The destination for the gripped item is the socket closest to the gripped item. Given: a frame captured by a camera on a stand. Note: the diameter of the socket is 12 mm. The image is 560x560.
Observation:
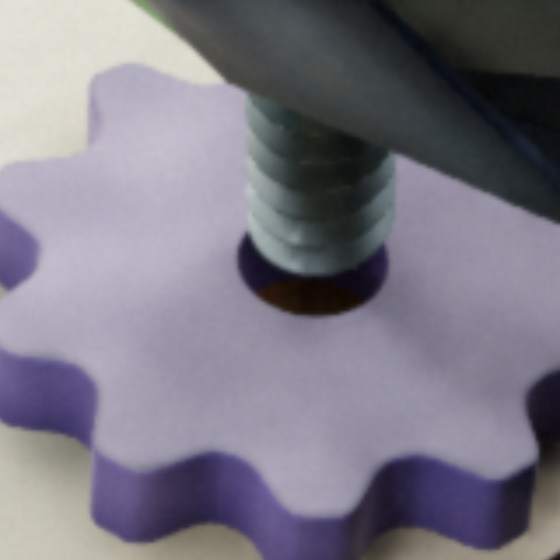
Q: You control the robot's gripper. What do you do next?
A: Swing the gripped item's tail end 2.5 degrees right and 11.1 degrees to the far side, pivoting on its leading end. Then push it straight in.

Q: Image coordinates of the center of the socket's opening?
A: (313, 259)

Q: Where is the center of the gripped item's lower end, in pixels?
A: (316, 227)

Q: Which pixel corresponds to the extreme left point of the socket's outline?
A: (237, 253)

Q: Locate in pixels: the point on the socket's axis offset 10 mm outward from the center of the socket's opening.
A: (320, 172)

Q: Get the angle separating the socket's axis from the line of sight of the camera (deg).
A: 43.2 degrees

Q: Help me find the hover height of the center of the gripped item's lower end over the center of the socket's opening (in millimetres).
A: 4 mm

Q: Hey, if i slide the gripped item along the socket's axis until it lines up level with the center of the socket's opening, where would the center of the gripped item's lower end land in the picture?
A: (313, 260)
